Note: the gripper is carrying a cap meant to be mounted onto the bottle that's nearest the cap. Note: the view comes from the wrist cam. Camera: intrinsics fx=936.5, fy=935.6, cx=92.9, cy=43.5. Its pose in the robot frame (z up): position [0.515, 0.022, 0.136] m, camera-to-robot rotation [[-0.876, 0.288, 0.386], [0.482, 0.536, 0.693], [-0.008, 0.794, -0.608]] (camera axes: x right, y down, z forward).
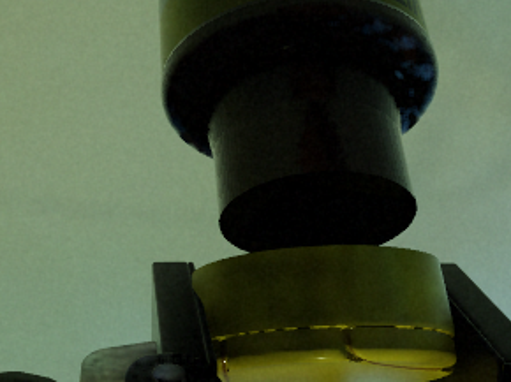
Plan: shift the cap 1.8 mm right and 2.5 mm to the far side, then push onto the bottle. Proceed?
Not yet. That move goes the wrong way. Swing the cap's rear end 13° to the near side, pivoting on its leading end. Move the cap 1.8 mm right and 2.5 mm to the near side. Then slide it straight on.
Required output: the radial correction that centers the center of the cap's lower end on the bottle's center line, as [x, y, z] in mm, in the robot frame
[-2.4, -1.9, 0.0]
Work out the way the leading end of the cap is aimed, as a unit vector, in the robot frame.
[-0.09, -0.20, -0.97]
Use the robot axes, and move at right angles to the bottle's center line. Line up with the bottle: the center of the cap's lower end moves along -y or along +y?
-y
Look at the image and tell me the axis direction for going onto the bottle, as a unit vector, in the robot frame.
[0.00, 0.00, -1.00]
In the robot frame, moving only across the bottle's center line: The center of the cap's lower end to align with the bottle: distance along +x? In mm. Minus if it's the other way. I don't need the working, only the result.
-2.4
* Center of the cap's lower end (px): (312, 272)
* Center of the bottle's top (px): (316, 219)
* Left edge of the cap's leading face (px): (192, 279)
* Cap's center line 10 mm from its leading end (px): (319, 335)
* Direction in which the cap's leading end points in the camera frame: [-0.01, -0.91, 0.42]
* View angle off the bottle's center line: 64°
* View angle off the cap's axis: 79°
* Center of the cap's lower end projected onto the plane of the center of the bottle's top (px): (306, 227)
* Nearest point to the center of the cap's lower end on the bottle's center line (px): (323, 264)
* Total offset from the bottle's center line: 3.1 mm
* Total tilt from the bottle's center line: 13°
